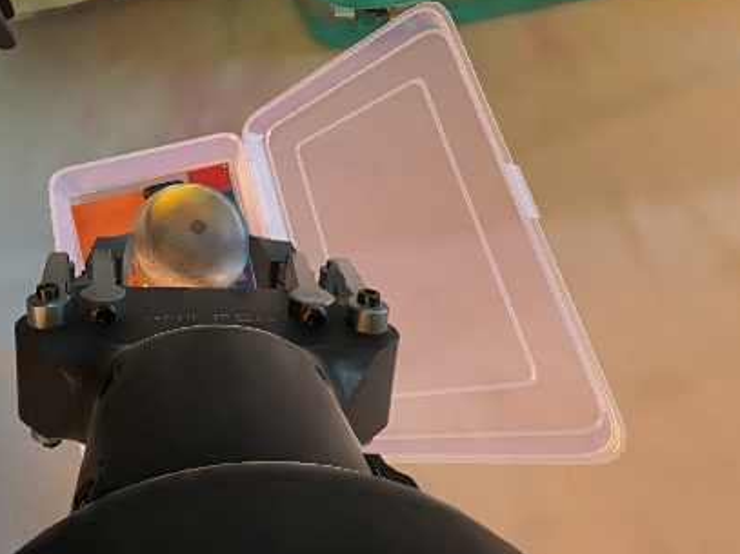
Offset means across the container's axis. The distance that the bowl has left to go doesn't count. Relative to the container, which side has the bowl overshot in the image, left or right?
Right
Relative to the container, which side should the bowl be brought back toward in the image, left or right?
Left
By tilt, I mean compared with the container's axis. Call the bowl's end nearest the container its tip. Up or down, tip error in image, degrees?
Down 4°
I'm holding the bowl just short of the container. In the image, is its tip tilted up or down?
Down
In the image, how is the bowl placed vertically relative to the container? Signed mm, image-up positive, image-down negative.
+26 mm
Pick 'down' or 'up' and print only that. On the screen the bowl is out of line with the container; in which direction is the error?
up
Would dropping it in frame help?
Yes
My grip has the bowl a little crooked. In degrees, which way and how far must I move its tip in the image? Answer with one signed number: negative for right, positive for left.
-8°
